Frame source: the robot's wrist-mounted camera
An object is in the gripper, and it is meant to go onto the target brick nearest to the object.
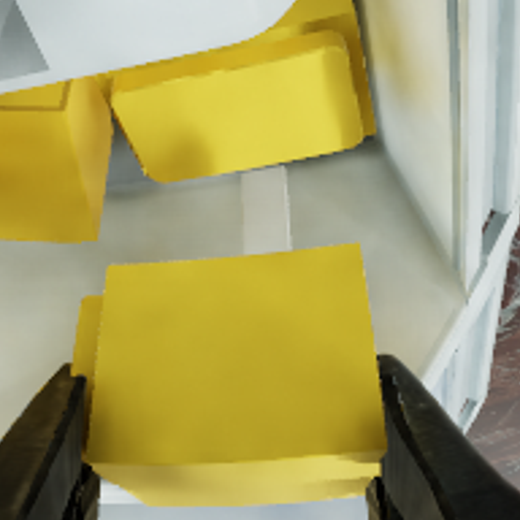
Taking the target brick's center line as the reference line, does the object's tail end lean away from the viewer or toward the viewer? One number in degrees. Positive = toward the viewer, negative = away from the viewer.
-1

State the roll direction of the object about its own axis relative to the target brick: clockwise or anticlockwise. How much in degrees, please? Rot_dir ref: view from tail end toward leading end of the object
clockwise, 5°

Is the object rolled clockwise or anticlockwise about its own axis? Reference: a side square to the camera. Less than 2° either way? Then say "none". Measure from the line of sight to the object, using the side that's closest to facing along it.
anticlockwise

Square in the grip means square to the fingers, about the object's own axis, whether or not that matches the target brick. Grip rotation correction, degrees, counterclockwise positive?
-8°

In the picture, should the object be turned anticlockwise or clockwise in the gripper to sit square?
clockwise

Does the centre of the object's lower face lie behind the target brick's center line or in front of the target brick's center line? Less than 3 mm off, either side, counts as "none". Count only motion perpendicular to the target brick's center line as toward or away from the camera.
behind

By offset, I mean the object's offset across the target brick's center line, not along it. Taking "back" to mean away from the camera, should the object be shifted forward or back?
forward

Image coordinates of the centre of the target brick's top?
(241, 123)

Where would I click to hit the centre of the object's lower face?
(245, 303)

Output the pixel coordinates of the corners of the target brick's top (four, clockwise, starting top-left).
(102, 94), (346, 43), (366, 146), (152, 187)

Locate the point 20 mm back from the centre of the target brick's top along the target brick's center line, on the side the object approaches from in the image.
(245, 212)

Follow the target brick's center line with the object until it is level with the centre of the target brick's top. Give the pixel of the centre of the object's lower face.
(240, 169)

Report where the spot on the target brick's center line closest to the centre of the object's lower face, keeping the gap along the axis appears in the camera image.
(247, 262)

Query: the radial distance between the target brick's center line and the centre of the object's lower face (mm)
13.0 mm
